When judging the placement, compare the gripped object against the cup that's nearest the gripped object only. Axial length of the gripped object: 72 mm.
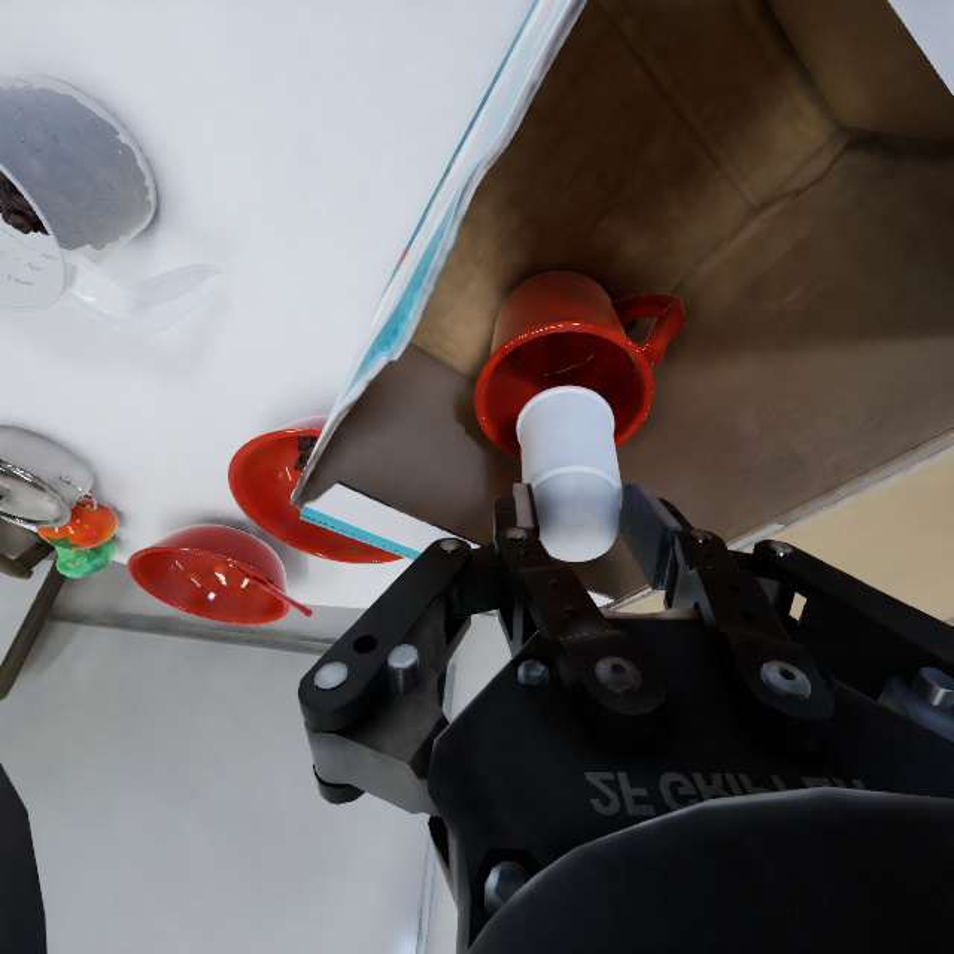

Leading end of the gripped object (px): [564, 425]
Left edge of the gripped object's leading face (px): [517, 431]
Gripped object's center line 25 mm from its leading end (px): [567, 459]
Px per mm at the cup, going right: 2.0
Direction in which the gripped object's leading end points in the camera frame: [0.08, -0.67, 0.74]
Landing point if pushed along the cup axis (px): [561, 400]
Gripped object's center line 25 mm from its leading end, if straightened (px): [568, 462]

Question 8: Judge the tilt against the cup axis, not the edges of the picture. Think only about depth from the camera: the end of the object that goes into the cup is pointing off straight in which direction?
Away from the camera

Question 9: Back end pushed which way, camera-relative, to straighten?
Away from the camera.
